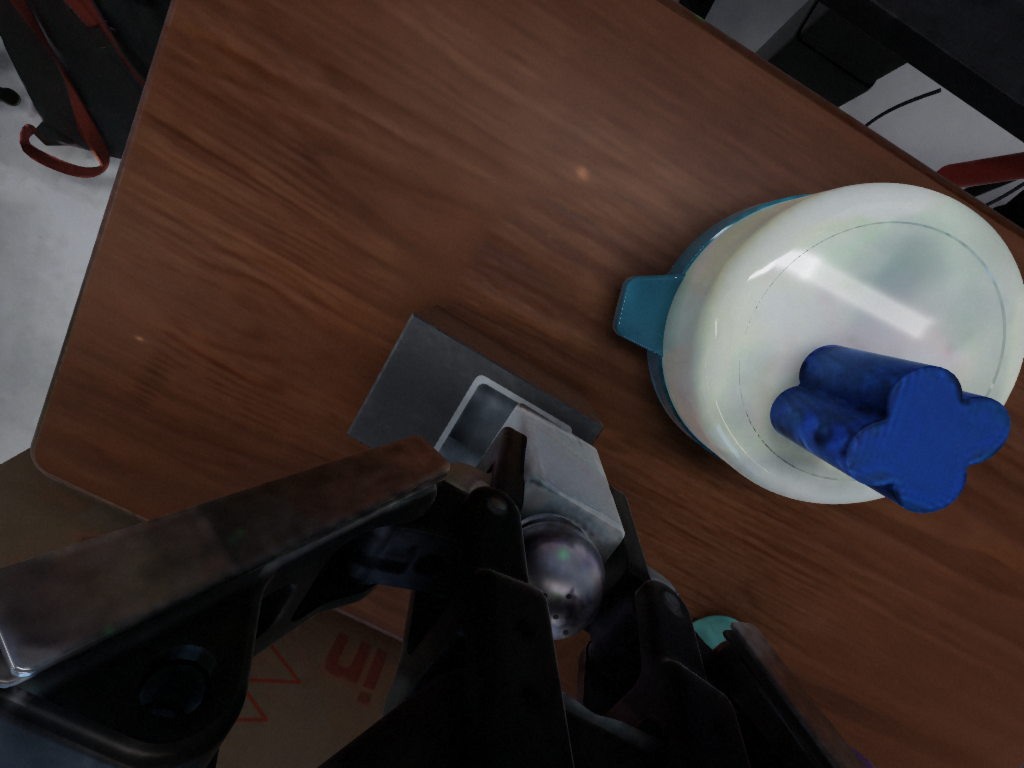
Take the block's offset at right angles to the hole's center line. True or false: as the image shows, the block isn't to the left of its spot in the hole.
True
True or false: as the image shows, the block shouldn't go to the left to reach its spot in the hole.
False
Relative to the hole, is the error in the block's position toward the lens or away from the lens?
Away from the lens
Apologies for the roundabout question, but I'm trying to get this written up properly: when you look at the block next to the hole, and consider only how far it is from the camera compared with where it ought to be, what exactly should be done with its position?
Move it closer to the camera
